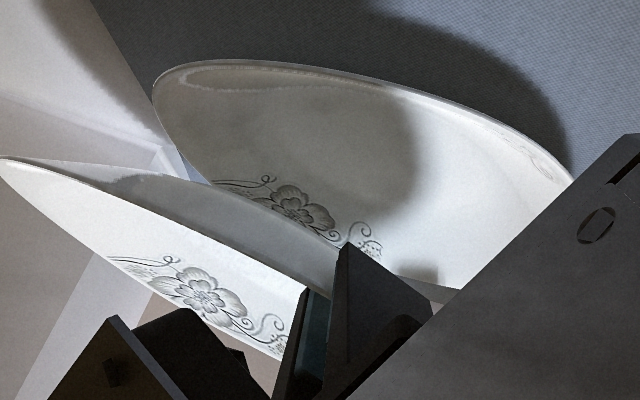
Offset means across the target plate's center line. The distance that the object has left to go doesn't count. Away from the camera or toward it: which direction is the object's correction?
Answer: Away from the camera.
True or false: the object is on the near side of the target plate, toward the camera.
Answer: True
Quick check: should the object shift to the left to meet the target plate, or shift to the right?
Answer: It should shift to the right.
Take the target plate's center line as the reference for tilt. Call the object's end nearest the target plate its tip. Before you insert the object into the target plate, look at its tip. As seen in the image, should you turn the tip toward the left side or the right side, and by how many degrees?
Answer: The left side, 6.0 degrees
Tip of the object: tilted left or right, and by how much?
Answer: Right by 6.0°
